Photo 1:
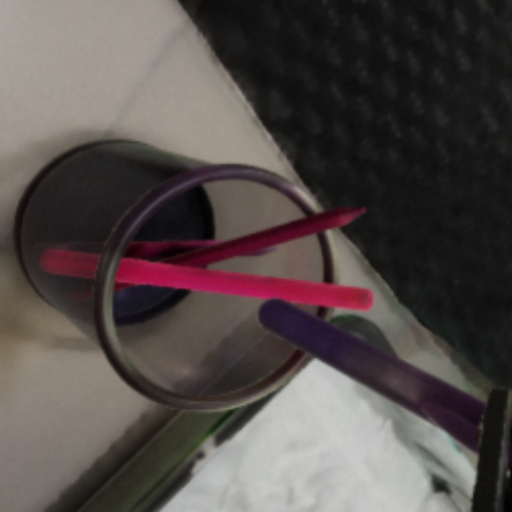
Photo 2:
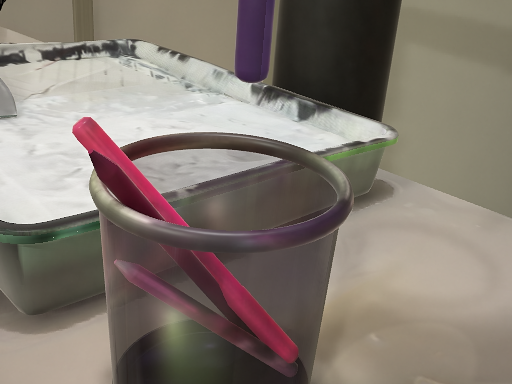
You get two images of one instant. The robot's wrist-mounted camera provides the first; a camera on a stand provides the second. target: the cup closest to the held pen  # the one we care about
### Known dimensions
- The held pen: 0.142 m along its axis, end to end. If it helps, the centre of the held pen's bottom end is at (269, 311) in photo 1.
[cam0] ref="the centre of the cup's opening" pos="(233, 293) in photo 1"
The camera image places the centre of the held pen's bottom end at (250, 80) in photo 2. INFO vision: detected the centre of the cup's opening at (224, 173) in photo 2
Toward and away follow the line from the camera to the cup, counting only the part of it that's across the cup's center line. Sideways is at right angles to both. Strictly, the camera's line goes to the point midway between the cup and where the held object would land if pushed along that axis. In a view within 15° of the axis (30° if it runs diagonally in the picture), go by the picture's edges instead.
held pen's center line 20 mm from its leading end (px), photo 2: (255, 17)
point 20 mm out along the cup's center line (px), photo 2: (227, 119)

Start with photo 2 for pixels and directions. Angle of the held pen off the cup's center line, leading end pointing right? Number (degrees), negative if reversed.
-1
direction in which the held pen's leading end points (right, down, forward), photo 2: [-0.08, 0.91, 0.41]

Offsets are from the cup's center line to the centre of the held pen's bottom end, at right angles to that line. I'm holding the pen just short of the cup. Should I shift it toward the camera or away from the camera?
I should shift it away from the camera.

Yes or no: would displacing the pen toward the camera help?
No
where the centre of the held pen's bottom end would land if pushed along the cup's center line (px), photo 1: (216, 283)
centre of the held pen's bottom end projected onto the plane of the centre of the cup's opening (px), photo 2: (243, 179)
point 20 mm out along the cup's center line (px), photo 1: (262, 309)
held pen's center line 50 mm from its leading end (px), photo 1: (360, 361)
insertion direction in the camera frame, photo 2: [-0.07, 0.91, 0.41]
